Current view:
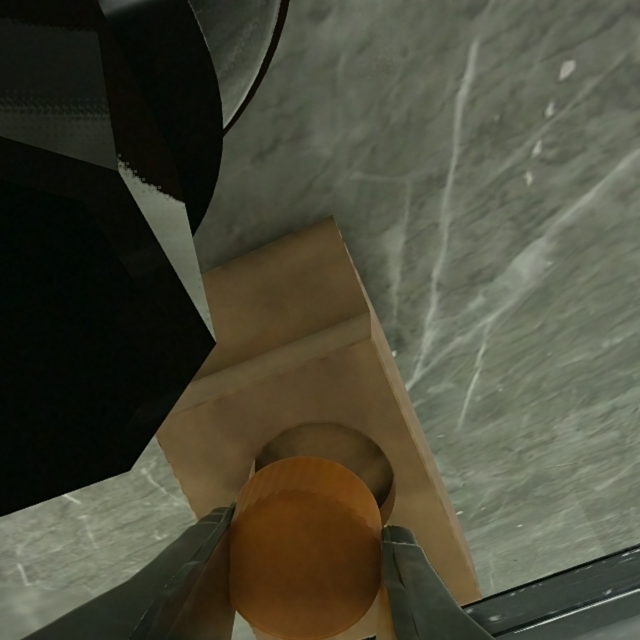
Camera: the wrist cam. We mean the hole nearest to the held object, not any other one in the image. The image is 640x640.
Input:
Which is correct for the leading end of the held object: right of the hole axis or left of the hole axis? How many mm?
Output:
left, 2.2 mm
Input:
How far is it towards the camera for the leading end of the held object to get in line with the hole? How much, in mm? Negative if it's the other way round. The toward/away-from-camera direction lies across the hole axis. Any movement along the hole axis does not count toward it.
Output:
3.0
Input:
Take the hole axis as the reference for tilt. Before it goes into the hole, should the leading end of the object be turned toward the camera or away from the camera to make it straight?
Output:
toward
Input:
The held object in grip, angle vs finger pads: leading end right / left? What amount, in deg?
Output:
left, 1°
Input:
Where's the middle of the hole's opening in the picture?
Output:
[321, 489]
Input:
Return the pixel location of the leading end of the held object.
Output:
[305, 528]
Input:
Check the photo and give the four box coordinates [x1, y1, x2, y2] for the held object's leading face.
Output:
[230, 456, 381, 597]
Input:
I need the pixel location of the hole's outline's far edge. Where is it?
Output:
[313, 555]
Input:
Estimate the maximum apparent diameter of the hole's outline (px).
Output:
148 px
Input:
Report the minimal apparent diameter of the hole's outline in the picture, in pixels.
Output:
134 px
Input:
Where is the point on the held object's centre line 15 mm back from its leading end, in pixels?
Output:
[300, 568]
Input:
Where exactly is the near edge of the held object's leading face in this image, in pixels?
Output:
[314, 456]
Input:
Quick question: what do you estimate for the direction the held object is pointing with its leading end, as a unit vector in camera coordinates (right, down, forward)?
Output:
[0.04, -0.18, 0.98]
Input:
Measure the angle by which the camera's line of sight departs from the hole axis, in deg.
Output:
26°
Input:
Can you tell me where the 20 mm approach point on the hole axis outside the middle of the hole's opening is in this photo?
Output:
[316, 542]
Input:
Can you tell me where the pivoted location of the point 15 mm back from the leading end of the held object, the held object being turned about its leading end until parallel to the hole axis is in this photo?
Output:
[299, 573]
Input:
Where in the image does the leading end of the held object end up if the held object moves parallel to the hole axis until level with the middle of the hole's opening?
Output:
[309, 502]
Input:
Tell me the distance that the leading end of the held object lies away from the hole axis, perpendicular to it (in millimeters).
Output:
3.7 mm
